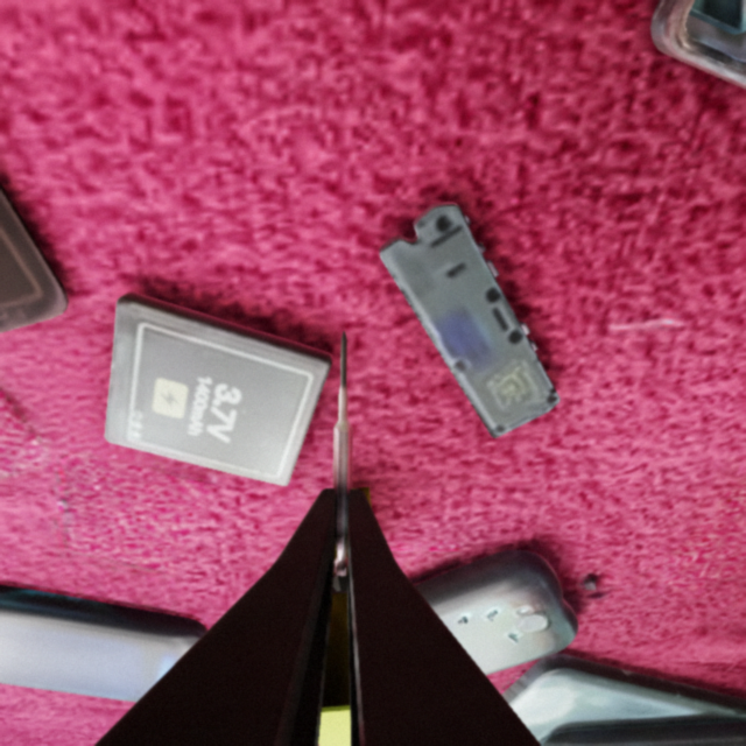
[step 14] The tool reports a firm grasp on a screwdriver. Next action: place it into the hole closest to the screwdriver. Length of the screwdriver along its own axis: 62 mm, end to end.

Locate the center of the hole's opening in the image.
(342, 581)
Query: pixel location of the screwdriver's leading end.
(341, 572)
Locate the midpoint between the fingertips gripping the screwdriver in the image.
(342, 507)
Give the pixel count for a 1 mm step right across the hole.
3.9
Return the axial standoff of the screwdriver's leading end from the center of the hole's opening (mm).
3.2
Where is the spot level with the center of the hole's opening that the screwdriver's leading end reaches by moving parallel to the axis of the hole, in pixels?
(343, 580)
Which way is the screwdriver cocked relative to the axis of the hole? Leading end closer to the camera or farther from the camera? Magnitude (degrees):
13 degrees closer
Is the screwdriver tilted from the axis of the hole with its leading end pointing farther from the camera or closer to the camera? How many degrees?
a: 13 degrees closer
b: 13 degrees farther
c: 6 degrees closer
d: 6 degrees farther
a
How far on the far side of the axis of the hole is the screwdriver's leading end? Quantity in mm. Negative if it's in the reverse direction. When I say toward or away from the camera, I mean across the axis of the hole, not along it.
0.4
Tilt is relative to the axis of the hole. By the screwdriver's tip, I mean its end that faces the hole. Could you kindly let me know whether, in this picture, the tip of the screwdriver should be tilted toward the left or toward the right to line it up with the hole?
The tip should be tilted toward the right.
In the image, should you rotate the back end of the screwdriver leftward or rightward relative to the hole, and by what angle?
Leftward, 10°
